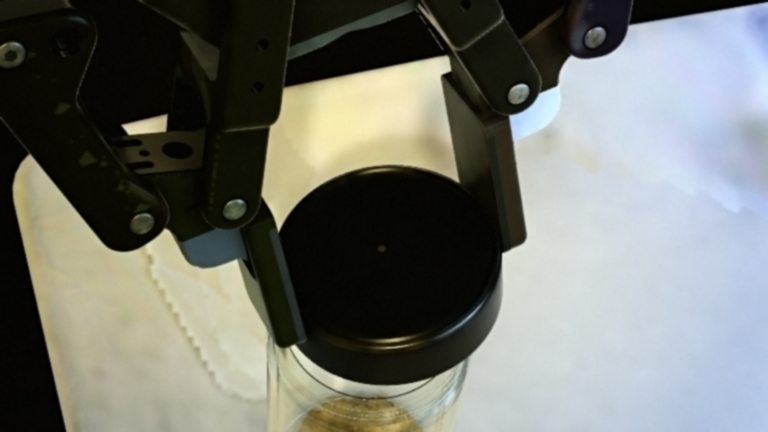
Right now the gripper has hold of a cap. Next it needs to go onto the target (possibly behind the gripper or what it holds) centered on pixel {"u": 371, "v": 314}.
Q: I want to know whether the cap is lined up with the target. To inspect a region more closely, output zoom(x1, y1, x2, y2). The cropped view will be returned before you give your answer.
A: zoom(250, 42, 640, 432)
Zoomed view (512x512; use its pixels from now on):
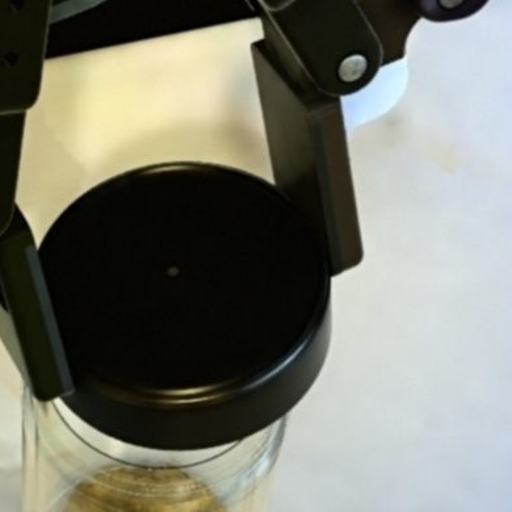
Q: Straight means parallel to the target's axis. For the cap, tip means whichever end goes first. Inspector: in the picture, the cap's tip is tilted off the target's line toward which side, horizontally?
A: Right
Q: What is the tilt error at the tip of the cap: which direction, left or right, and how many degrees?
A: Right, 6°
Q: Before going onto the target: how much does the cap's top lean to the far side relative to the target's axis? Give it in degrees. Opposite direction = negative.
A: 7
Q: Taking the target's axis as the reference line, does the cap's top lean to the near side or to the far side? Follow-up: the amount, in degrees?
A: far side, 7 deg
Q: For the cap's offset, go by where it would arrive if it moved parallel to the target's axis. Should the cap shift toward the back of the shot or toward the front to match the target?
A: Toward the front
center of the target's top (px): (159, 357)
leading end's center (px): (184, 325)
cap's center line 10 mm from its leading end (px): (180, 292)
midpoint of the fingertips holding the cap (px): (183, 311)
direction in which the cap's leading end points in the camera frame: [0.07, 0.59, 0.81]
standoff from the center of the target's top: 5 mm
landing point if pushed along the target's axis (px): (183, 337)
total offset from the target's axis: 6 mm
